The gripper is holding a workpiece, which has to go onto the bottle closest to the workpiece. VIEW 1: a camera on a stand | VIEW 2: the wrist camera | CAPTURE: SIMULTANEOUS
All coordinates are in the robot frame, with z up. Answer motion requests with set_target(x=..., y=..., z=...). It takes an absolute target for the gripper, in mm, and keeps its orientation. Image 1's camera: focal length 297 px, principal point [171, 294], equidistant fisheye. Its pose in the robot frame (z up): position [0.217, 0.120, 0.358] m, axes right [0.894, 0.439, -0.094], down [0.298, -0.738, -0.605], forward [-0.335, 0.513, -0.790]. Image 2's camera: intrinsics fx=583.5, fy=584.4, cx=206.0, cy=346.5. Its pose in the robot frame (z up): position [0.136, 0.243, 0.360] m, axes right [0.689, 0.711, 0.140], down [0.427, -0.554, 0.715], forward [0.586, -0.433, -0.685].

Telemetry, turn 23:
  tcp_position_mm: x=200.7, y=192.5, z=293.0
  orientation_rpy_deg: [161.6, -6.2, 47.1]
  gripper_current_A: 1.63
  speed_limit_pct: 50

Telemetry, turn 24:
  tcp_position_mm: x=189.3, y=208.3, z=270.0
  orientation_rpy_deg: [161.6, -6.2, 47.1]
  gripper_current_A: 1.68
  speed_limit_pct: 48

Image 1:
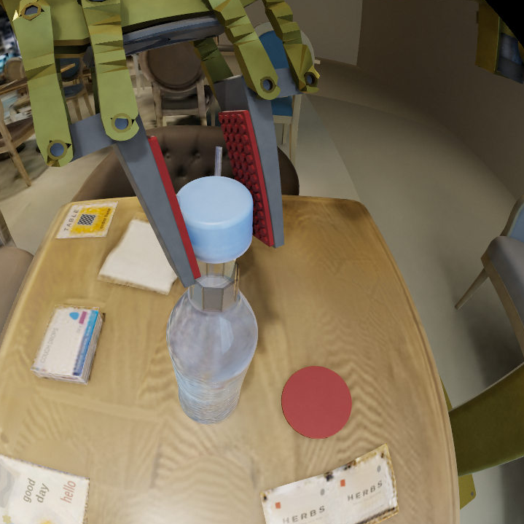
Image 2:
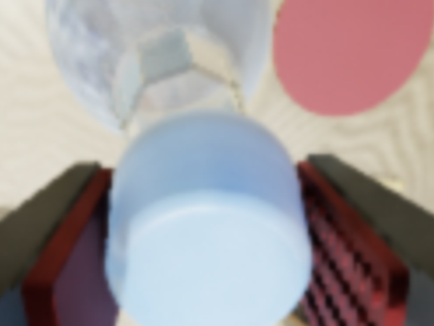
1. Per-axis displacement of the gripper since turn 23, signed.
x=-11.4, y=15.8, z=-23.0
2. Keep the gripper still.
set_target(x=189.3, y=208.3, z=270.0)
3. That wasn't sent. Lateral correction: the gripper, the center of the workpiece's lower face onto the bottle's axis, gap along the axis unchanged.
set_target(x=188.9, y=208.1, z=270.0)
